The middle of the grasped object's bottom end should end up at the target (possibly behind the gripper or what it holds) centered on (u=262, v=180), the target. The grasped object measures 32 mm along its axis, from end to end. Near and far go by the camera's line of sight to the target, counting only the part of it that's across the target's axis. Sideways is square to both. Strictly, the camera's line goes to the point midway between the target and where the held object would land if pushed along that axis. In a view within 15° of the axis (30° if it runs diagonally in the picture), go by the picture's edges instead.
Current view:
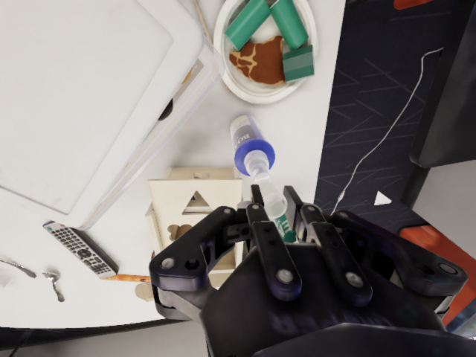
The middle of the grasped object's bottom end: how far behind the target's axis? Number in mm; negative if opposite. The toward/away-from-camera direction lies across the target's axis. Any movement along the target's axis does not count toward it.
+8.3
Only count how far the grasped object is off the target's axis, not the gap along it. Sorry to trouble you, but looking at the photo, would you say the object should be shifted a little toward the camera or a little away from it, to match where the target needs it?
toward
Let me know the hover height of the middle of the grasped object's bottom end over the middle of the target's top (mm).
12.5 mm
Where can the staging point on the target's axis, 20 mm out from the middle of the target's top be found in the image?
[266, 191]
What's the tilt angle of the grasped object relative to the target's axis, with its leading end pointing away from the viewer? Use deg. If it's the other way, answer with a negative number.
+18
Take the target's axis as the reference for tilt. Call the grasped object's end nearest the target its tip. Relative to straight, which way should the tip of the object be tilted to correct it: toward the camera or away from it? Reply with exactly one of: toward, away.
toward
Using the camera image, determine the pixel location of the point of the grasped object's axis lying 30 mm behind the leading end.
[273, 205]
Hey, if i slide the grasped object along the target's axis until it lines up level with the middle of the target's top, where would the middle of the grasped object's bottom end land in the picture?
[264, 186]
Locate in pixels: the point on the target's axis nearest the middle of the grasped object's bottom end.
[264, 187]
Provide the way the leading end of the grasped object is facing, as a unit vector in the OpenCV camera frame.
[-0.02, -0.22, 0.97]
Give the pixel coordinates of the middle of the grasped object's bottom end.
[267, 193]
